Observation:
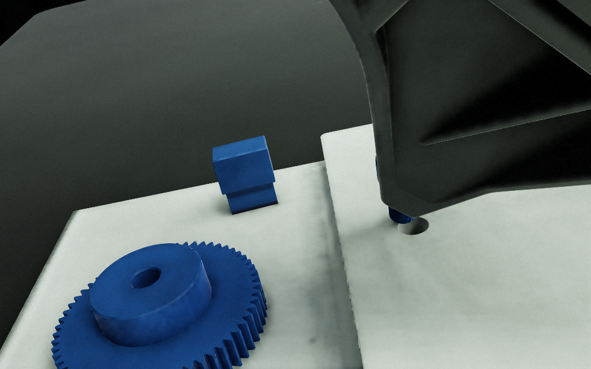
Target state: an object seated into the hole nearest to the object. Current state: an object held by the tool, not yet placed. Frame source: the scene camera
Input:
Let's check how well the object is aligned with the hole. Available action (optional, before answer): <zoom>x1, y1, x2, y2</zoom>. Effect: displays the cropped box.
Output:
<zoom>340, 180, 440, 280</zoom>
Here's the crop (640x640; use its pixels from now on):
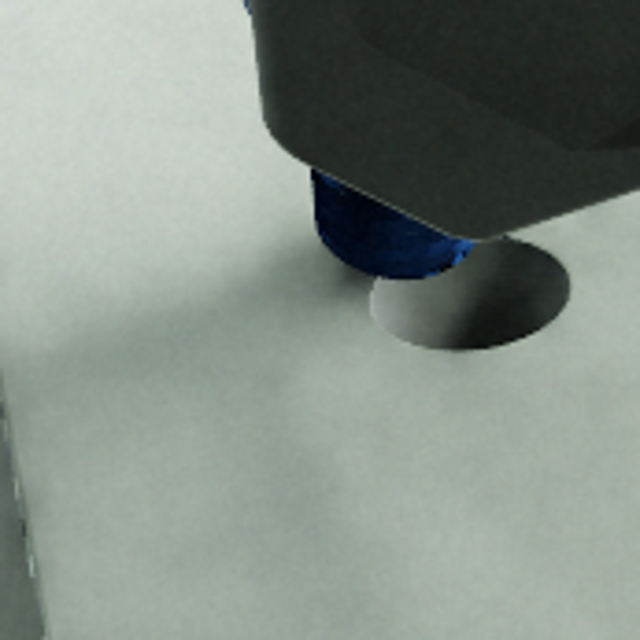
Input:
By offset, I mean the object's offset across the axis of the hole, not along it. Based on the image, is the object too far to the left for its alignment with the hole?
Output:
Yes
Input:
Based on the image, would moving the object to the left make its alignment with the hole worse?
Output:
Yes
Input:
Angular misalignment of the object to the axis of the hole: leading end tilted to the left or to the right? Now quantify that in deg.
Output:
left, 3°
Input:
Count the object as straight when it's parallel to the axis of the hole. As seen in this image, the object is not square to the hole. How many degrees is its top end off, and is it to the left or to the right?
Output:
3 degrees, to the right
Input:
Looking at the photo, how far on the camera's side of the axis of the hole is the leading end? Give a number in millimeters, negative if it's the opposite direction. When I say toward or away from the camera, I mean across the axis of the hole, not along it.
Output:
-3.7
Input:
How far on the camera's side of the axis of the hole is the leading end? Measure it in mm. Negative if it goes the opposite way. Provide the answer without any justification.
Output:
-3.7
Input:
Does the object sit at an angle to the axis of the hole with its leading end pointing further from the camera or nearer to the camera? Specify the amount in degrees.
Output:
further, 24°
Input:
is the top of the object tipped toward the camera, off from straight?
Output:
yes
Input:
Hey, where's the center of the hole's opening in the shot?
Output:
[469, 290]
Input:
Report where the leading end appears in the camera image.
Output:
[400, 214]
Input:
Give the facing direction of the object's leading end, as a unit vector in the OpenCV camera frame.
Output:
[0.18, 0.56, 0.81]
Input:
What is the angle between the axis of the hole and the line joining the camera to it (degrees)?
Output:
55°
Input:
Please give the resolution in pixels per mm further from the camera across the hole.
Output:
12.4
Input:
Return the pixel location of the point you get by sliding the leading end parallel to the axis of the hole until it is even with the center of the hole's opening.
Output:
[405, 253]
